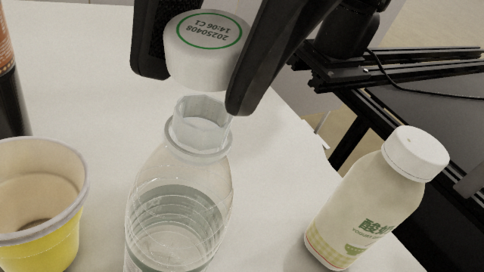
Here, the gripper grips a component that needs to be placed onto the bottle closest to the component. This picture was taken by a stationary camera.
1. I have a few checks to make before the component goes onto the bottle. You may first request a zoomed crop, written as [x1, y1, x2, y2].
[100, 0, 290, 190]
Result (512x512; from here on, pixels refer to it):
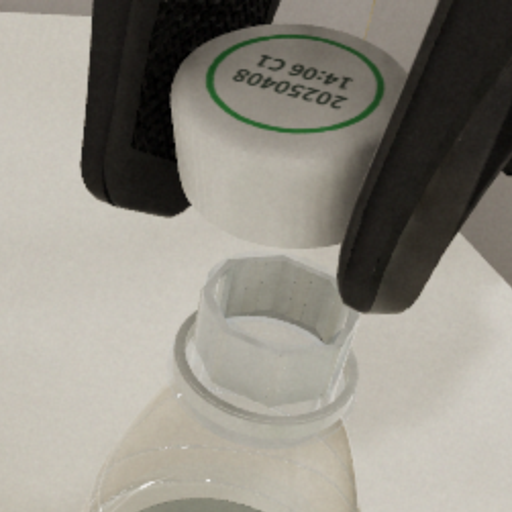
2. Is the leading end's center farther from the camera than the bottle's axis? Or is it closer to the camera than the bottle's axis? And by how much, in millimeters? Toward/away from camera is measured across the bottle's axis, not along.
Closer, 2.4 mm
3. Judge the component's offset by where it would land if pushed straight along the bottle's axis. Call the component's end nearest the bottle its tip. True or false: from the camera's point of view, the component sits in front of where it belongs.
True
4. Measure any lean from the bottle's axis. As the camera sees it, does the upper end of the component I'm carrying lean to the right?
No
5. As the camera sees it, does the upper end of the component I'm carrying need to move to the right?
Yes
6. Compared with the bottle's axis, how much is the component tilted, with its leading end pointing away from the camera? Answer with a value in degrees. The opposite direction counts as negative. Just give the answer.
9
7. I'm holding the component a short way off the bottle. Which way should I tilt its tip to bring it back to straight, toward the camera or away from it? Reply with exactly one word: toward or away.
toward
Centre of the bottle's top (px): (283, 298)
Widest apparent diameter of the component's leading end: 228 px
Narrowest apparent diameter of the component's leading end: 141 px
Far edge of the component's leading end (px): (308, 109)
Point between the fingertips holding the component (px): (247, 245)
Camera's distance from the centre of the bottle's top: 13.3 cm
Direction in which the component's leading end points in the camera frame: [-0.09, 0.63, 0.77]
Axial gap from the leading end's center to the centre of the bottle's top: 23.6 mm
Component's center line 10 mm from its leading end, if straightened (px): (310, 107)
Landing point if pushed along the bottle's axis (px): (265, 303)
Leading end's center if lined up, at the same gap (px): (315, 170)
